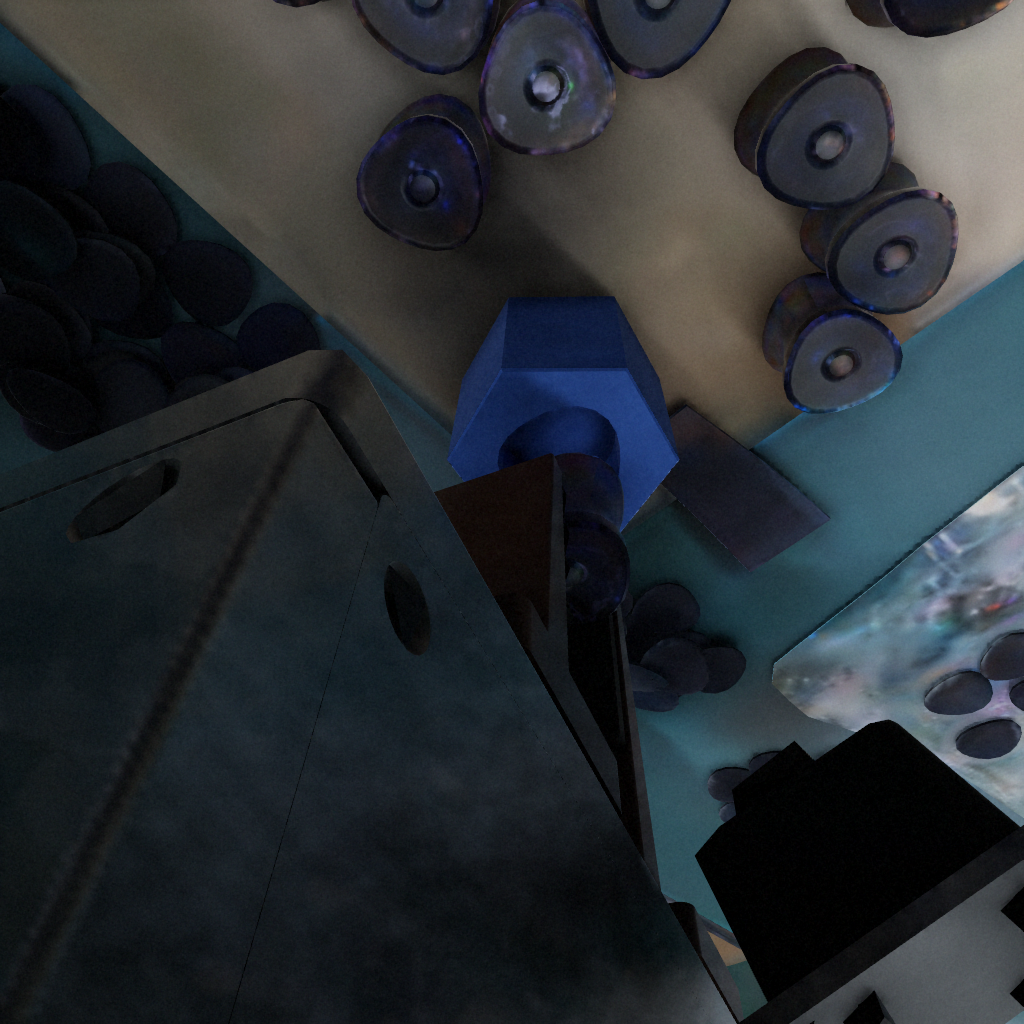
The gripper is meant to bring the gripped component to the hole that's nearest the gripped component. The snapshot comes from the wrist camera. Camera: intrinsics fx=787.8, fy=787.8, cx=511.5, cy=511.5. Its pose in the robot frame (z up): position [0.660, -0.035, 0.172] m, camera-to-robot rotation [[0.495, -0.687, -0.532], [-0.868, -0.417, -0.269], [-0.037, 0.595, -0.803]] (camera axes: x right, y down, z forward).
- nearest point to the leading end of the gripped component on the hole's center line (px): (563, 495)
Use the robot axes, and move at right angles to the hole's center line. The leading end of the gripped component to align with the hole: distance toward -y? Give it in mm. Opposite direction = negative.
-1.2
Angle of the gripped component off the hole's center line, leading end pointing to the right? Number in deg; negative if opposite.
0
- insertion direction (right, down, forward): [0.04, -0.60, 0.80]
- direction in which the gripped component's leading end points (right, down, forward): [0.04, -0.60, 0.80]
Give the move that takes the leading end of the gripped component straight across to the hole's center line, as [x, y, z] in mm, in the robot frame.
[1.5, 1.2, 0.0]
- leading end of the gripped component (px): (564, 504)
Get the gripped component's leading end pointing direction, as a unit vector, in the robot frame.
[0.01, 0.00, -1.00]
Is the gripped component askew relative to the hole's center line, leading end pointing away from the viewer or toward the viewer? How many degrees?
0 degrees
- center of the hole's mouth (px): (562, 461)
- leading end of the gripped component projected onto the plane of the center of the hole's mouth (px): (563, 469)
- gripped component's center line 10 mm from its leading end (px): (565, 537)
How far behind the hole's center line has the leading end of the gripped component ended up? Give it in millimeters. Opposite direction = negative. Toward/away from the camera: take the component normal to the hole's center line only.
2.0
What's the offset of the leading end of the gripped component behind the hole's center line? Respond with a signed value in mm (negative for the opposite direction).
2.0
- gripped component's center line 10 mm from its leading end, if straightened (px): (565, 536)
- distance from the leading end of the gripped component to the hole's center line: 2.0 mm
